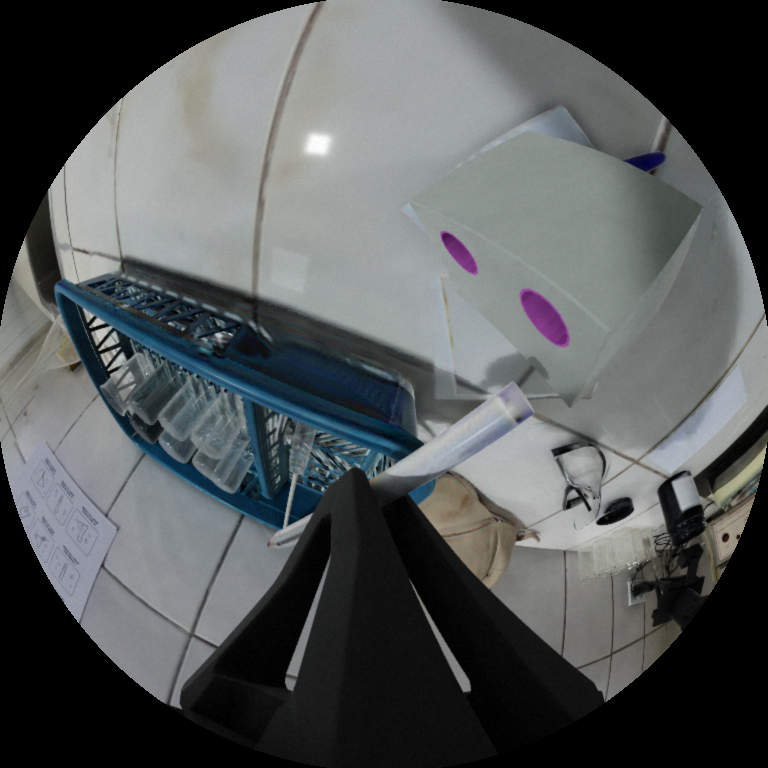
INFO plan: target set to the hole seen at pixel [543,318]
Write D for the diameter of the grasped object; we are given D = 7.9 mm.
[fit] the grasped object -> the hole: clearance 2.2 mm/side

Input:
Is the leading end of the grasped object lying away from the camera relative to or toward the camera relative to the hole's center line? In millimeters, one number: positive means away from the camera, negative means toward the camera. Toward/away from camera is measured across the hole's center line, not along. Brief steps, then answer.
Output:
Leading end at [524, 396], hole at [543, 318]
Gap along the axis ≈ 12.0 mm
Pushed straight in, it lands at [565, 359]
Its miss has a component of 9.0 px away from the camera
Scale that way ≈ 1.86 px/mm
Offset = 9.0 / 1.86 = 4.8 mm
Answer: +4.8
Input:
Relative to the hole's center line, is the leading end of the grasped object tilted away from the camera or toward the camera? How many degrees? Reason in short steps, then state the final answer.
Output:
If it were straight, the grasped object would be seen about 80° from end-on
It's seen about 95° from end-on
Its tail end leans 95 - 80 = 15° away from the camera, so its leading end points toward the camera
Answer: Toward, 15°
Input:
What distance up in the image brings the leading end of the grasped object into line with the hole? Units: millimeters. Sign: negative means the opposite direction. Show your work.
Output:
Leading end at [524, 396], hole at [543, 318]
Gap along the axis ≈ 12.0 mm
Pushed straight in, it lands at [565, 359]
Its miss has a component of 45.2 px down in the image
Scale that way ≈ 5.09 px/mm
Offset = 45.2 / 5.09 = 8.9 mm
Answer: +8.9
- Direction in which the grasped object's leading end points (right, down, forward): [0.66, -0.60, -0.45]
